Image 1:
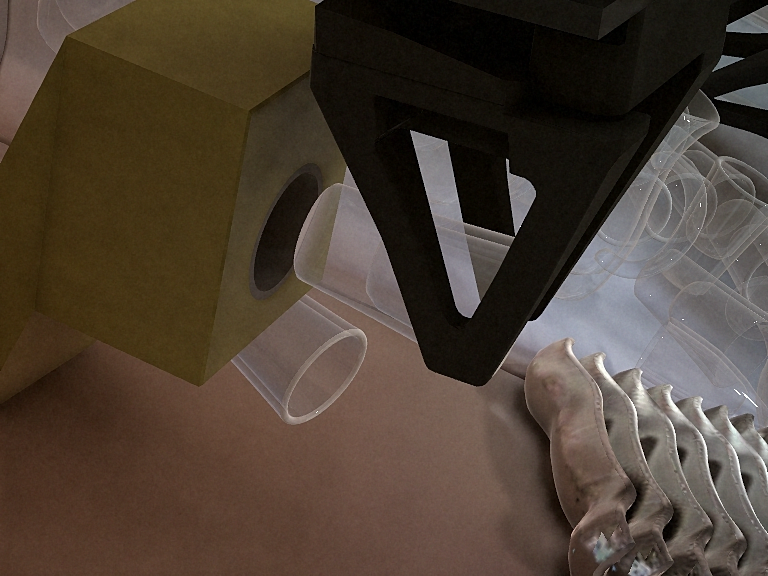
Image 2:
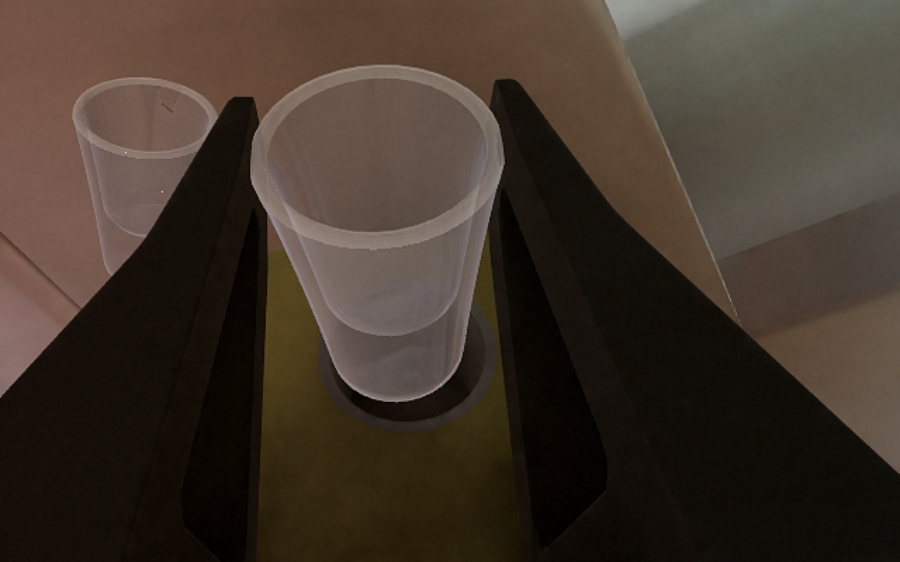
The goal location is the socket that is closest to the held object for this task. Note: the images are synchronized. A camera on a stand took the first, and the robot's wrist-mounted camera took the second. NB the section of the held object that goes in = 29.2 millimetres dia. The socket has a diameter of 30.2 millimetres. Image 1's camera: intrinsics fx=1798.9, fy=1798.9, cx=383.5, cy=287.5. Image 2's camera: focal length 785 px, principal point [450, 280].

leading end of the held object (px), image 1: [316, 230]
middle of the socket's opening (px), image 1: [286, 232]
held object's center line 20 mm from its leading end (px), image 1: [393, 262]
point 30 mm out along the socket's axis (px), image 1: [399, 280]
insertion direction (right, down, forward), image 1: [-0.88, -0.38, 0.27]
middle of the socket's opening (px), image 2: [407, 350]
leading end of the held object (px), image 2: [397, 345]
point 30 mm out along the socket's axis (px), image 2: [403, 255]
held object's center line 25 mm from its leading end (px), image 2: [389, 262]
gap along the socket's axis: 7 mm
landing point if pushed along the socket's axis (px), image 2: [399, 362]
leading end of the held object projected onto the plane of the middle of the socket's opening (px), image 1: [292, 219]

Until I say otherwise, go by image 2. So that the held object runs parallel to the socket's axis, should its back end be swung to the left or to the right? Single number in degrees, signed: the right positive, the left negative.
1

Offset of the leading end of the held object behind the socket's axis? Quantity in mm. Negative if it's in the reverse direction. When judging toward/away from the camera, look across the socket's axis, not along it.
-3

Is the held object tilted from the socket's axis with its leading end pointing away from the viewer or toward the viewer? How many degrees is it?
0 degrees
